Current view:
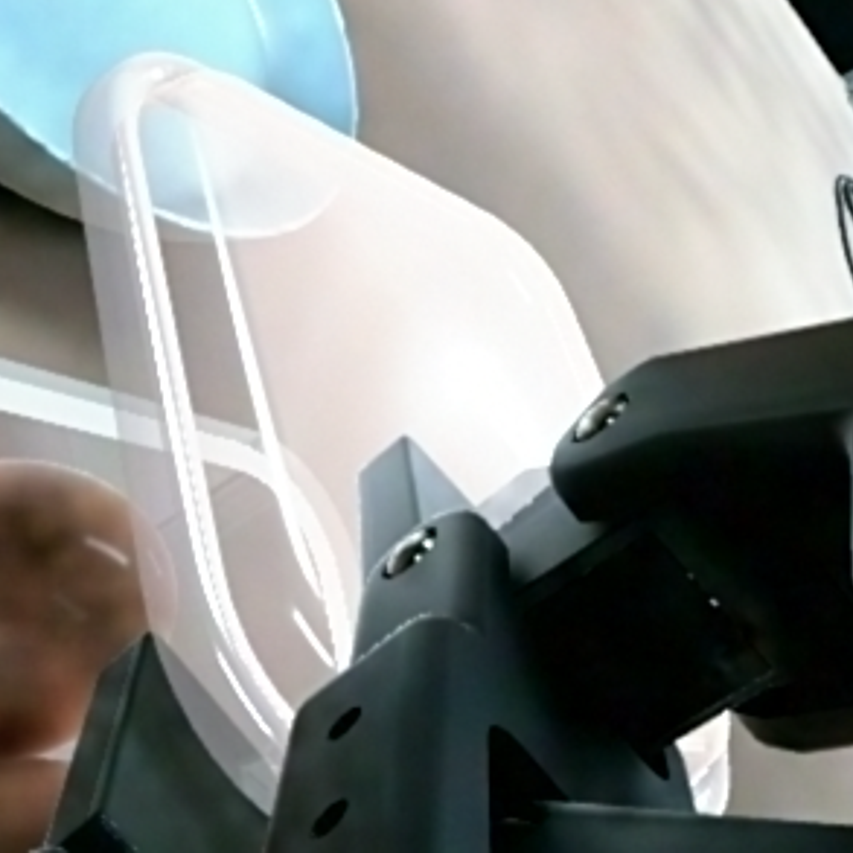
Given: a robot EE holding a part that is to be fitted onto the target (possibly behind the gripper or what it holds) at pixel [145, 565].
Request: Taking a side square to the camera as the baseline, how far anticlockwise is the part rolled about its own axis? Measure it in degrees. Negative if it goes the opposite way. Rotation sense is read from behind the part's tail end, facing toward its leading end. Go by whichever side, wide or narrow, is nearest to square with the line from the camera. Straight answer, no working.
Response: -30
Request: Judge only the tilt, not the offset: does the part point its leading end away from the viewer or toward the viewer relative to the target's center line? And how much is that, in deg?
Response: 0 deg
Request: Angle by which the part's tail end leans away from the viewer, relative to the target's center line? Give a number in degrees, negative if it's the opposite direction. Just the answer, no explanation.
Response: 0
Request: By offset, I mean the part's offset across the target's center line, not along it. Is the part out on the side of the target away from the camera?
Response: Yes
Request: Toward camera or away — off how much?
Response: 6.9 mm away from the camera.
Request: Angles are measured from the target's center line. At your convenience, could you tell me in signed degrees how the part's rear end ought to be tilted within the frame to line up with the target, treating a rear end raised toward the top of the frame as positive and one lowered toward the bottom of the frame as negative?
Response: -6°
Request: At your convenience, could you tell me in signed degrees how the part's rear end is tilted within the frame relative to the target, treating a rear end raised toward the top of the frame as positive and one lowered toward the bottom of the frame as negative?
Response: +6°
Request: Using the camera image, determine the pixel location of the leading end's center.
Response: (402, 446)
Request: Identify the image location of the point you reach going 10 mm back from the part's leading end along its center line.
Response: (459, 407)
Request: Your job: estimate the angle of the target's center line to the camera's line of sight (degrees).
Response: 51
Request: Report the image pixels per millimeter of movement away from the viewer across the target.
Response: 4.9
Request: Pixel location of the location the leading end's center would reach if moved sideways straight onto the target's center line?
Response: (371, 444)
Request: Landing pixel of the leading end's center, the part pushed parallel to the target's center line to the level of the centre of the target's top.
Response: (180, 564)
